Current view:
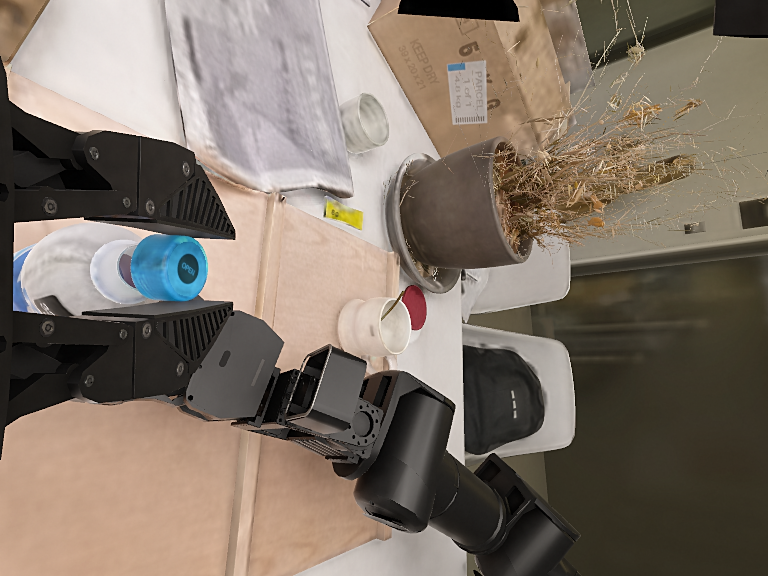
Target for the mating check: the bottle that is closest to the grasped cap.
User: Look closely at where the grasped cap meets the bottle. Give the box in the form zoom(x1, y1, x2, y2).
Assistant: zoom(60, 200, 210, 350)
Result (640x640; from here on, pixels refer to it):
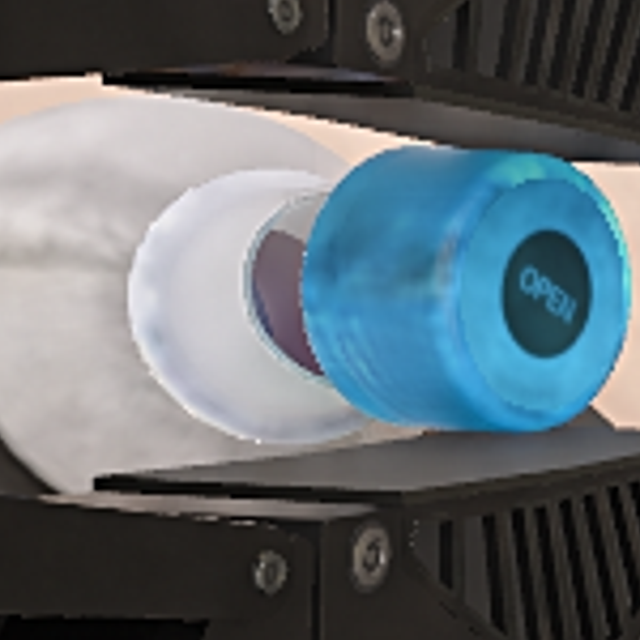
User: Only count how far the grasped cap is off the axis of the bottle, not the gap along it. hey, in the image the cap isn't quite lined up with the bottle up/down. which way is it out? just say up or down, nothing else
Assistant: down
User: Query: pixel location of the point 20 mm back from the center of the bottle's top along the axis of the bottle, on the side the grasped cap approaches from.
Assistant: (441, 266)
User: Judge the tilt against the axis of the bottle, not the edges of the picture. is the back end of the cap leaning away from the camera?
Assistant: yes
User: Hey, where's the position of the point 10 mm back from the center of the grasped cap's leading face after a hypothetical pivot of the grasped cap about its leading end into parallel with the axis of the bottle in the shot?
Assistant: (462, 273)
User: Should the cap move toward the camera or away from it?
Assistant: away
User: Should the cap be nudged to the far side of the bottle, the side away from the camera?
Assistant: Yes
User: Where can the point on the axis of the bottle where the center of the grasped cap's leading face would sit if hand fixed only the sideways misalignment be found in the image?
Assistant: (422, 271)
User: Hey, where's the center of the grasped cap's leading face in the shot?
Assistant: (415, 286)
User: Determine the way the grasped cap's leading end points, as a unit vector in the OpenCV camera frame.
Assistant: [-0.97, -0.06, 0.24]
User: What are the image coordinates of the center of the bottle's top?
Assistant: (353, 290)
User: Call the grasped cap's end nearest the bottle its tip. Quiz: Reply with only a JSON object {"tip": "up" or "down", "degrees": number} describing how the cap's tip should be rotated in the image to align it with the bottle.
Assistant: {"tip": "down", "degrees": 15.0}
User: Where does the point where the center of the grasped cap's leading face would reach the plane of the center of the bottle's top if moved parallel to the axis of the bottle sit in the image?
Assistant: (346, 304)
